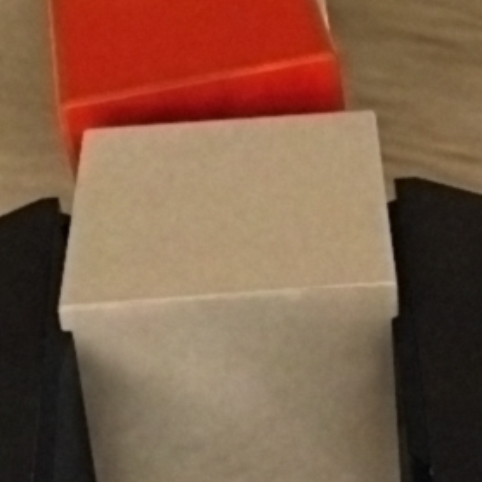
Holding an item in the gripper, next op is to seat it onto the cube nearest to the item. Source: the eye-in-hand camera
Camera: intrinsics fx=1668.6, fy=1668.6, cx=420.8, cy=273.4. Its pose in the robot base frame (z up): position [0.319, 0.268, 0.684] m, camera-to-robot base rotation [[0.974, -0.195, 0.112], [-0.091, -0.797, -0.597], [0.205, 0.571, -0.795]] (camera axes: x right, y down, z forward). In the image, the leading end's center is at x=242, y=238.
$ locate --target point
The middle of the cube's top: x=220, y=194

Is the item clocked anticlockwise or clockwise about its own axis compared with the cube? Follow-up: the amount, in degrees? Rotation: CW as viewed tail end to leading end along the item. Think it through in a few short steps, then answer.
Across its leading end, its midline runs from x=103, y=248 to x=380, y=229
Matched to the cube, that would run from x=105, y=256 to x=379, y=221
So it's rolled about 4° clockwise
Answer: 4° clockwise
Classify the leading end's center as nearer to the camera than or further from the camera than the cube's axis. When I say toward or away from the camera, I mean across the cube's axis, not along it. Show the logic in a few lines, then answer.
Leading end at x=242, y=238, cube at x=220, y=194
Gap along the axis ≈ 6.2 mm
Pushed straight on, it lands at x=235, y=206
Its miss has a component of 15.5 px further from the camera
Scale that way ≈ 7.79 px/mm
Offset = 15.5 / 7.79 = 2.0 mm
Answer: Further
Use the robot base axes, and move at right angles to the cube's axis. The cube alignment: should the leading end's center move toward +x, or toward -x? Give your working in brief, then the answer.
Move to the right ≈ -1.4 mm, along [1.00, 0.01, 0.00]
Move further from the camera ≈ -2.0 mm, along [0.01, -1.00, 0.00]
x: -1.4 × 1.0 + -2.0 × 0.01 = -1.4 mm
Answer: -x
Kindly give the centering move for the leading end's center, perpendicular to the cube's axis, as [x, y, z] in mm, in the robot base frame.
[-1.4, 2.0, 0.0]
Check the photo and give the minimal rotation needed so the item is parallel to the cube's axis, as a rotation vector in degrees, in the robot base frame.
[0, 7, 0]
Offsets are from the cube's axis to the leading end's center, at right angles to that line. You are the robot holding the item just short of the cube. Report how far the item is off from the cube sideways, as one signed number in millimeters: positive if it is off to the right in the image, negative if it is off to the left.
+1.4 mm
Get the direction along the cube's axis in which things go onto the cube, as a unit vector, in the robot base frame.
[0.00, 0.00, -1.00]
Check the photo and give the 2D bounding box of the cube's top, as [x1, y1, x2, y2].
[51, 51, 370, 326]
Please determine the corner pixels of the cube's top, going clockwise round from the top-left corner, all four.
x=51, y=104, x=340, y=51, x=370, y=274, x=108, y=326
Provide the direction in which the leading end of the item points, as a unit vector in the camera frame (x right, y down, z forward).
[-0.09, -0.58, 0.81]
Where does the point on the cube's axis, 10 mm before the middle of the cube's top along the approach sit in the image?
x=230, y=246
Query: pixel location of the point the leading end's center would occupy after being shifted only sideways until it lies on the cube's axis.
x=226, y=226
